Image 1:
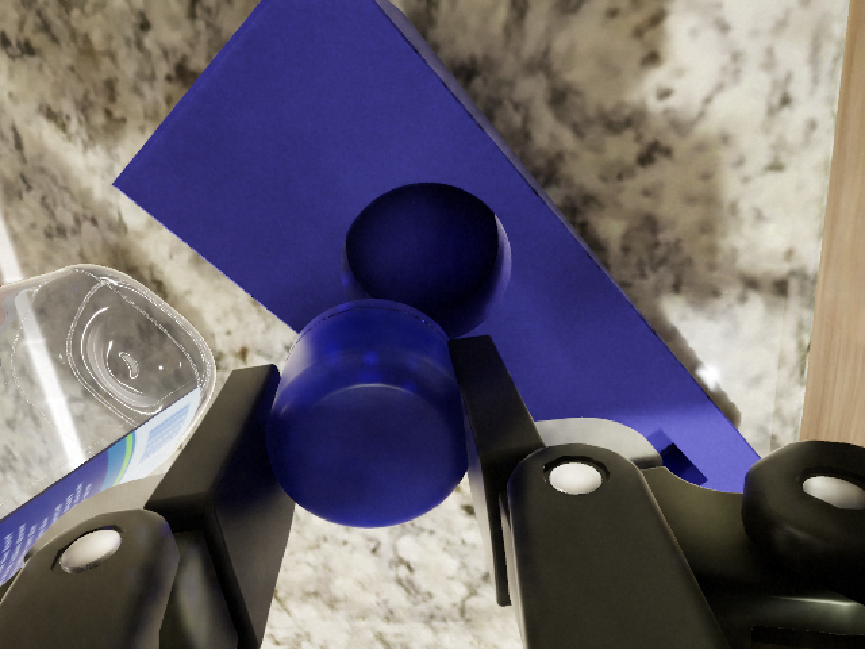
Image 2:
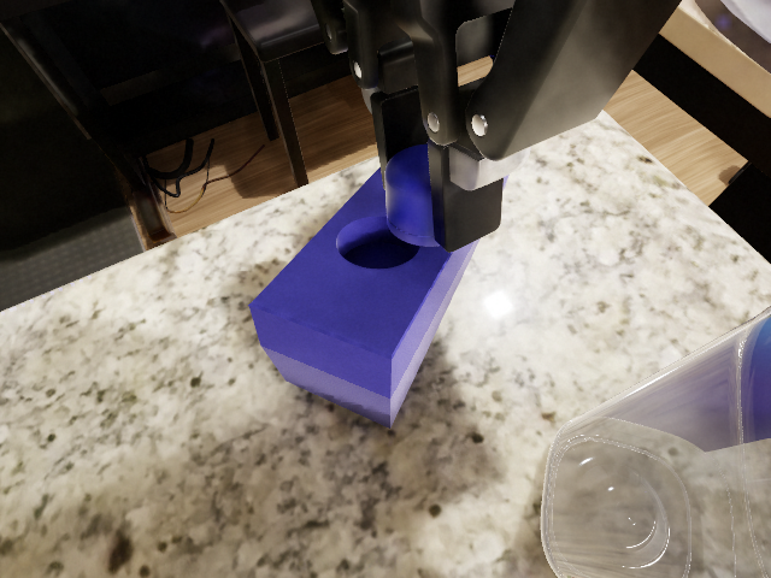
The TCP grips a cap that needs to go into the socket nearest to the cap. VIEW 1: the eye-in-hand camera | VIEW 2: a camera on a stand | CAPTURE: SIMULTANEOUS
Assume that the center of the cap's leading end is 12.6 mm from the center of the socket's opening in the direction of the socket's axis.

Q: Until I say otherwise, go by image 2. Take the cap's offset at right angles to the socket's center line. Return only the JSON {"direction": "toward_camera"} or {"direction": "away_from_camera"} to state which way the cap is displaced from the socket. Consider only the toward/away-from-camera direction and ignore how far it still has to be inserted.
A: {"direction": "toward_camera"}
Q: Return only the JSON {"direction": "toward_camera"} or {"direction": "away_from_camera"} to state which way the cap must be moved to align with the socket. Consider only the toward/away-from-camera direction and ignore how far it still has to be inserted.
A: {"direction": "away_from_camera"}
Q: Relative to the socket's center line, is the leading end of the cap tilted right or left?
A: Right
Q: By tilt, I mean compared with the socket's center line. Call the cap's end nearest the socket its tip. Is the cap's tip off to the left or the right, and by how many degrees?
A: The right, 4°
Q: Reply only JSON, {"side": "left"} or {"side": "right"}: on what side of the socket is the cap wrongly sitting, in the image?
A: {"side": "right"}
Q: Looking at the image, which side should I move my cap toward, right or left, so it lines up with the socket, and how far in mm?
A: Left, 18.5 mm
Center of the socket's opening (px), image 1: [426, 268]
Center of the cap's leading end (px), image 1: [373, 379]
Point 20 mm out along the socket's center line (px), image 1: [434, 315]
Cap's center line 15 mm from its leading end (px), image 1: [372, 427]
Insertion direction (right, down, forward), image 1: [-0.07, -0.45, 0.89]
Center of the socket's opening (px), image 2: [378, 240]
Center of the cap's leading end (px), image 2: [430, 219]
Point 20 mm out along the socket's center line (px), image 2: [378, 195]
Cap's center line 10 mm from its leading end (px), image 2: [430, 195]
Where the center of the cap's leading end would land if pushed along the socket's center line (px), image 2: [427, 247]
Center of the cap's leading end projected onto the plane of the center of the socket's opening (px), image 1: [375, 344]
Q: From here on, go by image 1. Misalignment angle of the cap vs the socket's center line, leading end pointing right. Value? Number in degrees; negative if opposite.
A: -1
